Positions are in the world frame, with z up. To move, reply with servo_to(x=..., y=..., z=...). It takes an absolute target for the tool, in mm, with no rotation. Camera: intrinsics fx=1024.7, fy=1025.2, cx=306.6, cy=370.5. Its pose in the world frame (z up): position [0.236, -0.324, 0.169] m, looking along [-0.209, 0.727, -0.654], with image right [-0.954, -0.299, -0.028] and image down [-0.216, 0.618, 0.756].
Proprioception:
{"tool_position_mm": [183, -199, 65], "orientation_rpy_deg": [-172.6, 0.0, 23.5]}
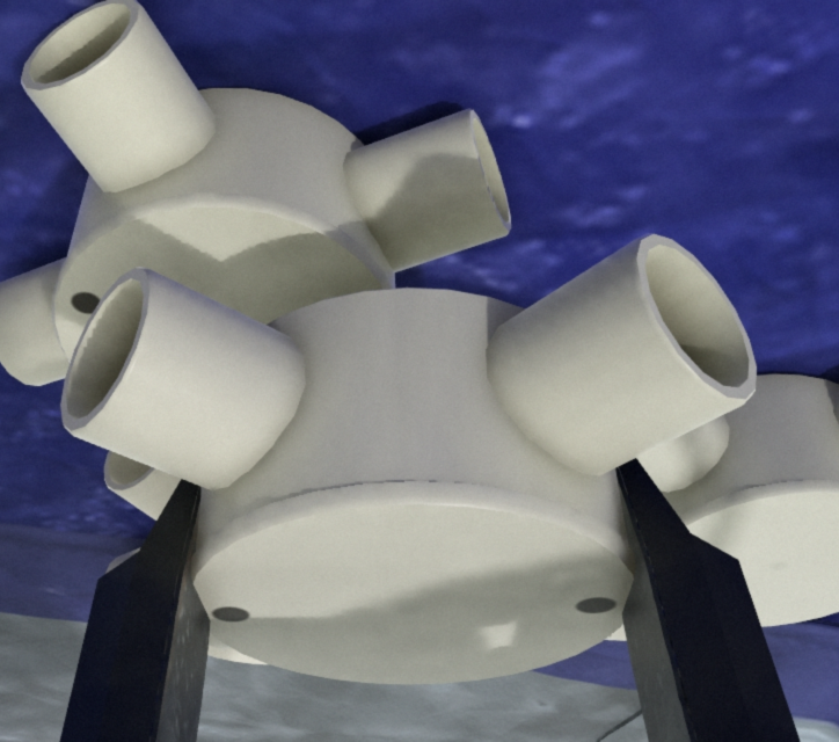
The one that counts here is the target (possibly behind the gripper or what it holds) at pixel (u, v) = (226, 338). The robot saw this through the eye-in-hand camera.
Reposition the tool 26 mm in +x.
servo_to(x=209, y=-199, z=65)
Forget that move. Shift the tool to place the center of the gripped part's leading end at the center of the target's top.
servo_to(x=211, y=-180, z=41)
